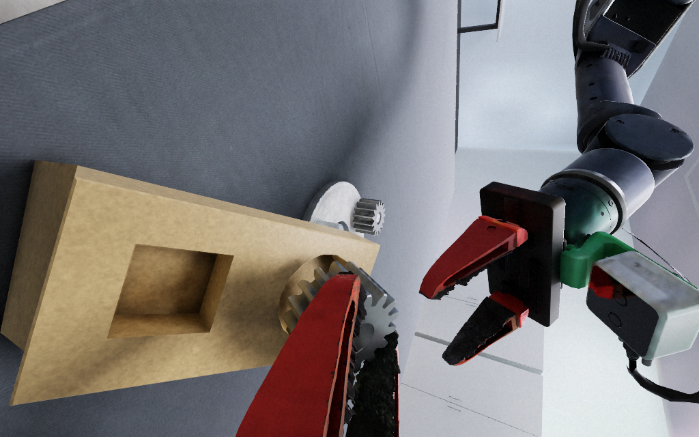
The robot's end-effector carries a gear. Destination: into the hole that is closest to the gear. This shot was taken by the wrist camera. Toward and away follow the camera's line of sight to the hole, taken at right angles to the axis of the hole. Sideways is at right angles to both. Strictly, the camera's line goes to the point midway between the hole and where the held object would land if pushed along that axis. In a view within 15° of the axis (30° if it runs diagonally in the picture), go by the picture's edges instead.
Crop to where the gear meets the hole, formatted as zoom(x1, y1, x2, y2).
zoom(210, 170, 400, 360)
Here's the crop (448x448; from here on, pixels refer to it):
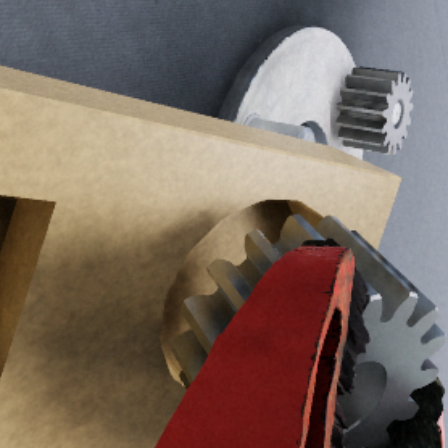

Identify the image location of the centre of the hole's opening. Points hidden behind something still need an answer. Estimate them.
[257, 299]

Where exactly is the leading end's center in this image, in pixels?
[275, 307]

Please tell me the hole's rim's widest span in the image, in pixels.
220

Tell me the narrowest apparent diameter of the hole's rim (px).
149

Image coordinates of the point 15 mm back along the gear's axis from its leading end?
[317, 360]

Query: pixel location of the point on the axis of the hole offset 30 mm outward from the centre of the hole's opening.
[355, 375]

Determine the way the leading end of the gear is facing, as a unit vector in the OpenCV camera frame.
[-0.54, -0.42, 0.73]

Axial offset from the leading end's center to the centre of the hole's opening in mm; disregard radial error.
9.3 mm

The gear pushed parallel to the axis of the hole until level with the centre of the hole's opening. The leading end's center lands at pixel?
[248, 287]

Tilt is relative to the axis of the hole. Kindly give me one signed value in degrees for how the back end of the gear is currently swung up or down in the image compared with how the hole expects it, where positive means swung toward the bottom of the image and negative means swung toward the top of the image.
+10.6°

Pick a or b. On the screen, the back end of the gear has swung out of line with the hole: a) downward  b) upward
a

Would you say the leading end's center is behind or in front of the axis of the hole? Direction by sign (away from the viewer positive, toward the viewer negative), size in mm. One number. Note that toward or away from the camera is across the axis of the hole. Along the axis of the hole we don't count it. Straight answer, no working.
-4.1

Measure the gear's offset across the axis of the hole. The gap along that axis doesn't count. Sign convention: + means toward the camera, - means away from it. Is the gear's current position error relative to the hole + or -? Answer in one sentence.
The error is +.
